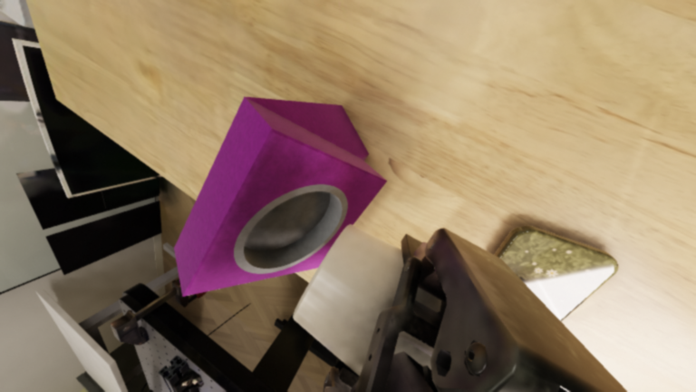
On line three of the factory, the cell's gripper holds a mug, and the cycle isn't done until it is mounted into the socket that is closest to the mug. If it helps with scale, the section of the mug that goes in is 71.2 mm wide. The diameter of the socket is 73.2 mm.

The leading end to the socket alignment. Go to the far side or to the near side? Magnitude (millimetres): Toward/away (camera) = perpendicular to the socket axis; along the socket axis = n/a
near side, 10.8 mm
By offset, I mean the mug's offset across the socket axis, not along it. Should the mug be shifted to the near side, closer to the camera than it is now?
Yes
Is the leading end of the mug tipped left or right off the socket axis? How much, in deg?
left, 23 degrees
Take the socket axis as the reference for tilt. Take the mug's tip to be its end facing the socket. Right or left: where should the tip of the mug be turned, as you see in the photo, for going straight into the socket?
right
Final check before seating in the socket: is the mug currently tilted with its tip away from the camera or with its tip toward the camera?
It is tilted with its tip 17° toward the camera.
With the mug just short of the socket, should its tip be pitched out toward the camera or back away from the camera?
Back away from the camera
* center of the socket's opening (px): [299, 232]
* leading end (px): [323, 267]
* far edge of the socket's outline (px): [312, 251]
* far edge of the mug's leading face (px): [322, 274]
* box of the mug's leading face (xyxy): [291, 223, 349, 317]
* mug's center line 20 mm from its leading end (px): [348, 283]
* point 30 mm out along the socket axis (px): [321, 266]
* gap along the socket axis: 26.7 mm
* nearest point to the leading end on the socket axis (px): [318, 262]
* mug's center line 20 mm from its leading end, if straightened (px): [340, 292]
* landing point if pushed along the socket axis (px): [304, 238]
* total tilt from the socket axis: 28 degrees
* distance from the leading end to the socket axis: 10.8 mm
